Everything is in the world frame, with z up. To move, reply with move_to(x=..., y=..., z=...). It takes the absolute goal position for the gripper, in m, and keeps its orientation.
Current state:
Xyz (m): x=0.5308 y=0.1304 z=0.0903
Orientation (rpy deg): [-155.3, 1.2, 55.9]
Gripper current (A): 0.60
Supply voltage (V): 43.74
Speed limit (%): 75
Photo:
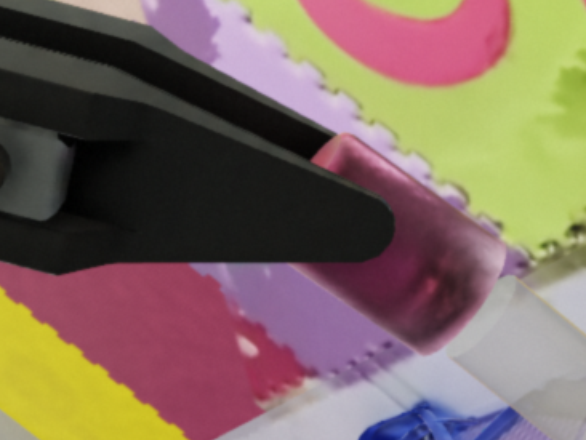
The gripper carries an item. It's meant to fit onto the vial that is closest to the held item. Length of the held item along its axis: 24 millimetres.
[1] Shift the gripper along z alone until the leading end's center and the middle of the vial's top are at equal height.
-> move_to(x=0.5308, y=0.1304, z=0.0871)
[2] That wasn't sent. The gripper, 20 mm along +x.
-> move_to(x=0.5508, y=0.1304, z=0.0903)
